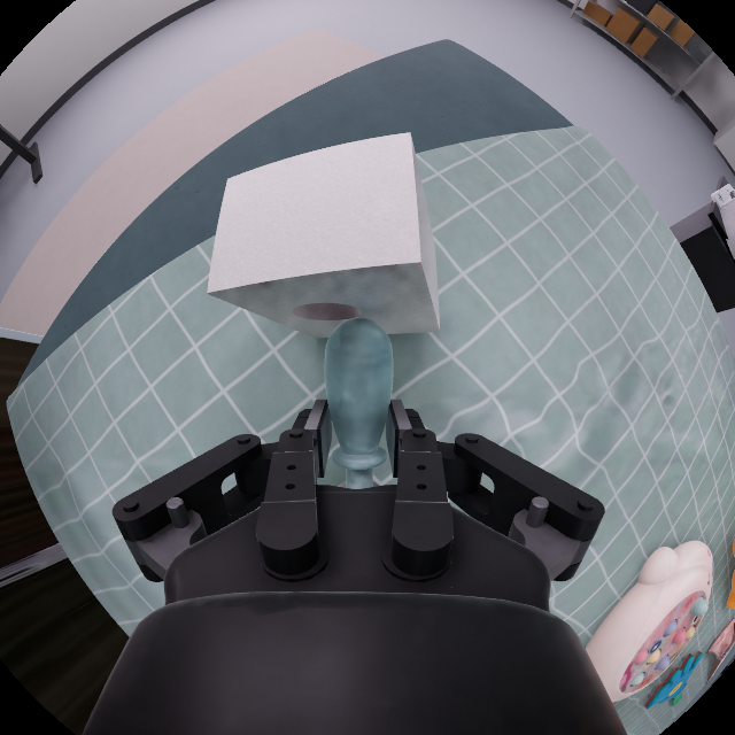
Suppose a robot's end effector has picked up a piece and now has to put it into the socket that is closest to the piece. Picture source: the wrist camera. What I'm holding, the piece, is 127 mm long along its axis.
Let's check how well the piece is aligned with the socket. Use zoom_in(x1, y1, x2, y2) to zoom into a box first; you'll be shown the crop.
zoom_in(210, 260, 500, 550)
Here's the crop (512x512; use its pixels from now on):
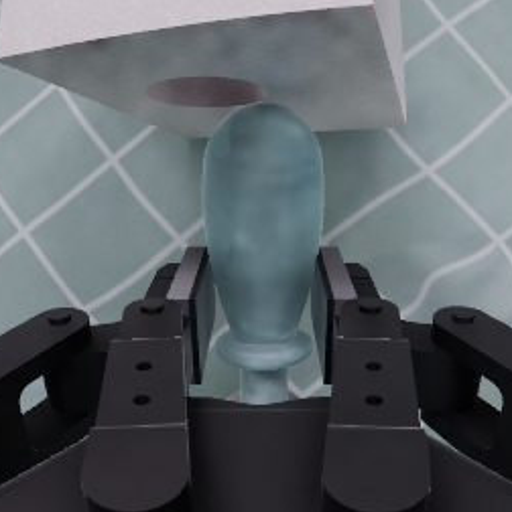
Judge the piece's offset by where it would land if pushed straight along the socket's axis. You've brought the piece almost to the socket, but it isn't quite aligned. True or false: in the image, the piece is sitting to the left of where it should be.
False
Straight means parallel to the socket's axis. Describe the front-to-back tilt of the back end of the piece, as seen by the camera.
Leaning away from the camera
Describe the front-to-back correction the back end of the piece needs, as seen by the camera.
Leaning toward the camera
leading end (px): [263, 102]
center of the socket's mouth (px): [206, 93]
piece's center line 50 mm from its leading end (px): [263, 290]
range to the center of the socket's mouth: 15.1 cm
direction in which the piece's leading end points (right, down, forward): [0.00, -1.00, -0.06]
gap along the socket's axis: 2.4 mm
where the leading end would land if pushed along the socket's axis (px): [263, 93]
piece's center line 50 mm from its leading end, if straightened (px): [263, 295]
